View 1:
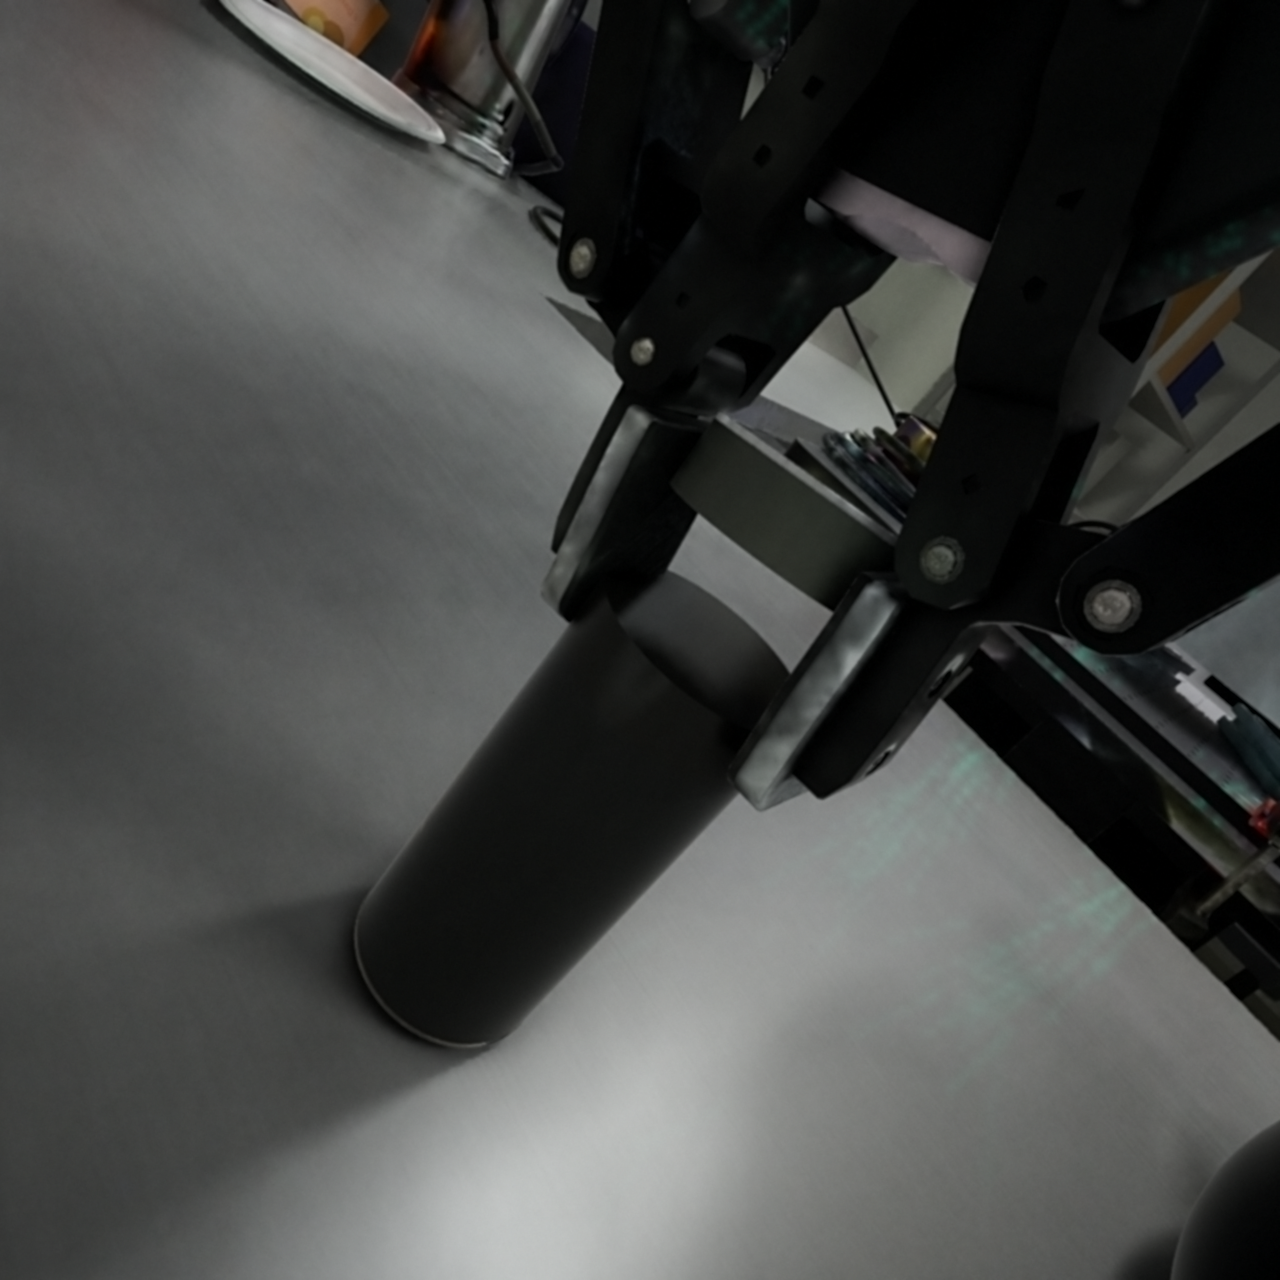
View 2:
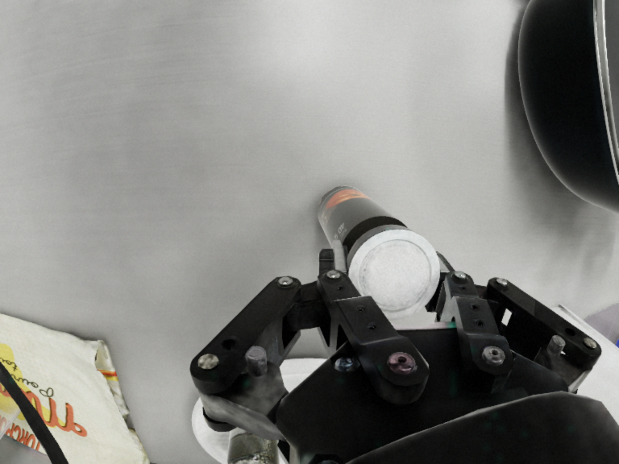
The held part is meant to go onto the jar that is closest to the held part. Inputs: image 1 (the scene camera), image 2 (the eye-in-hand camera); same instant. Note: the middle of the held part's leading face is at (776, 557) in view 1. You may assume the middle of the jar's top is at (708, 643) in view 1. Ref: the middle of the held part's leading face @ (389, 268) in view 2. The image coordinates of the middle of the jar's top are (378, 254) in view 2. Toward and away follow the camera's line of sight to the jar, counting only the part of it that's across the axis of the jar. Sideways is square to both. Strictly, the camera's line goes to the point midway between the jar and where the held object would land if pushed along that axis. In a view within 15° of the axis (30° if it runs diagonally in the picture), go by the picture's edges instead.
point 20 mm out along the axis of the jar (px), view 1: (786, 549)
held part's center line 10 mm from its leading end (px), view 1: (816, 504)
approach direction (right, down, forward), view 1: [-0.57, 0.71, 0.41]
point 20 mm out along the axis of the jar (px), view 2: (391, 270)
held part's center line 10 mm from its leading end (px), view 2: (394, 275)
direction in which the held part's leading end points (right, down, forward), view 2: [0.02, -0.17, 0.98]
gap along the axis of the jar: 18 mm
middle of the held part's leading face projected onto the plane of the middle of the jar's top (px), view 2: (377, 254)
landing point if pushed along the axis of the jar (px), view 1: (707, 640)
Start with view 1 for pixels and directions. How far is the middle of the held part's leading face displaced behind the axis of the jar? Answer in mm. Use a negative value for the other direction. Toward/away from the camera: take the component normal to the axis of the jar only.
0
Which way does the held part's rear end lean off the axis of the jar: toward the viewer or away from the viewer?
away
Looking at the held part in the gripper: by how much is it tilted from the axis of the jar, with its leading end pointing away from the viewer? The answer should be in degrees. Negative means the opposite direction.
-9.9
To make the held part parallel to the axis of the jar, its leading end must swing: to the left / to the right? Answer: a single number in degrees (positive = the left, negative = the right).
3.3
